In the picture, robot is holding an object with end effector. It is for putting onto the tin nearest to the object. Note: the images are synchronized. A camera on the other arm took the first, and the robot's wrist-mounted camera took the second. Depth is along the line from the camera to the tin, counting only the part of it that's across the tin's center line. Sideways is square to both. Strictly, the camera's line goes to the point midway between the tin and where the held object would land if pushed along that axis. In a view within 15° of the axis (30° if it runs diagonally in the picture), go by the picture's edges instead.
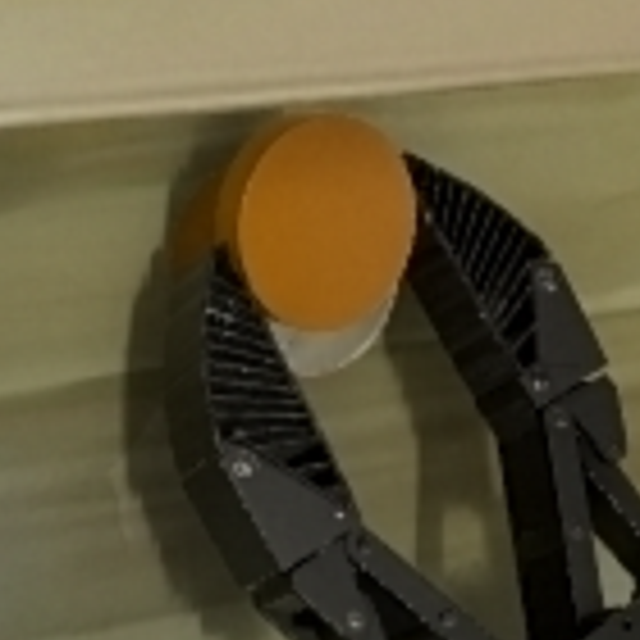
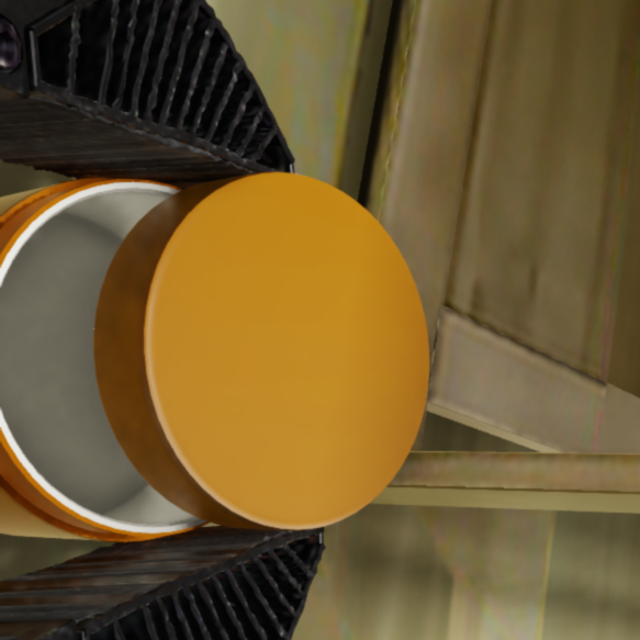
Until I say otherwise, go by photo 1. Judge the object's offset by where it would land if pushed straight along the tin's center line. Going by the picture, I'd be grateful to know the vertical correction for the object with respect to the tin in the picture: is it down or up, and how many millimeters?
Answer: Down, 12.1 mm

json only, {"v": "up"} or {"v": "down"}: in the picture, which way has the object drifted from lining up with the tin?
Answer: {"v": "up"}

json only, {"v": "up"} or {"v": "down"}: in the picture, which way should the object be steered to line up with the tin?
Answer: {"v": "down"}

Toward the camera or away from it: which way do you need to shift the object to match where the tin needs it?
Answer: Away

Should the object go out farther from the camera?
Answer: Yes

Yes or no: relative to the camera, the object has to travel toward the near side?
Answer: No
